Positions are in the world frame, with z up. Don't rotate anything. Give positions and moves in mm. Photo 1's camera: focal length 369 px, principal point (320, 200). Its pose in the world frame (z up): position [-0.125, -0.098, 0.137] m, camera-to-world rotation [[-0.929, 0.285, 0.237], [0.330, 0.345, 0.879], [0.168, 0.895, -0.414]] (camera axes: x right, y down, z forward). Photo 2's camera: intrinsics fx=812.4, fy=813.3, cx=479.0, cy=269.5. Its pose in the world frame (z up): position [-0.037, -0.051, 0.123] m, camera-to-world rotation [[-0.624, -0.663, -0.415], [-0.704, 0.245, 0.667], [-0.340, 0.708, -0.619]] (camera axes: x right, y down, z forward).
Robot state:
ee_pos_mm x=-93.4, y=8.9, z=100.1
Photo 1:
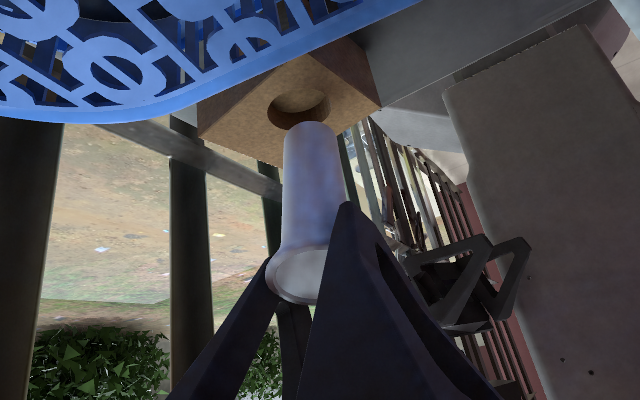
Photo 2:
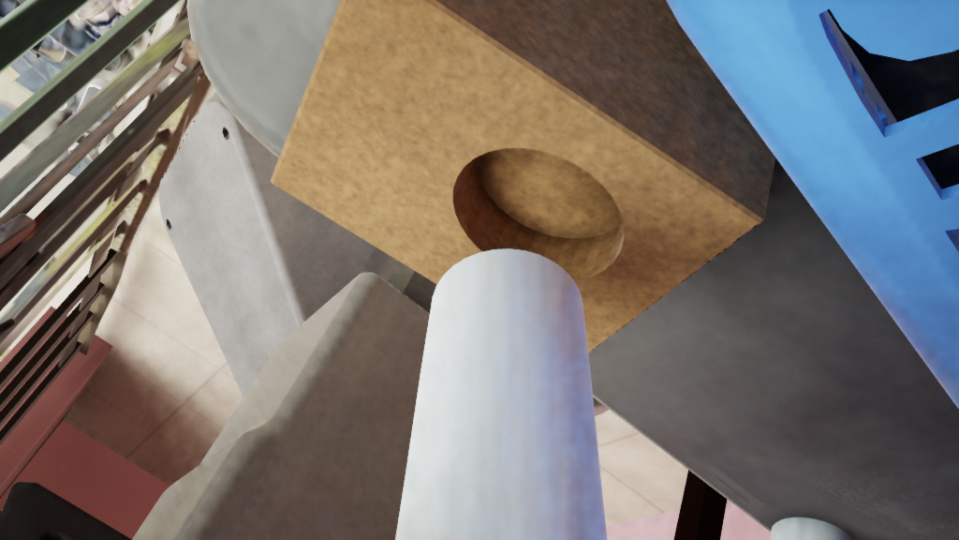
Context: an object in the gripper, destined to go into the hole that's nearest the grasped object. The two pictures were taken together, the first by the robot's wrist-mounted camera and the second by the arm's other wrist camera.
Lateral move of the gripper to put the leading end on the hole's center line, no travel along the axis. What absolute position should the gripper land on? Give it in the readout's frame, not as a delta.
x=-91.4, y=8.5, z=100.1
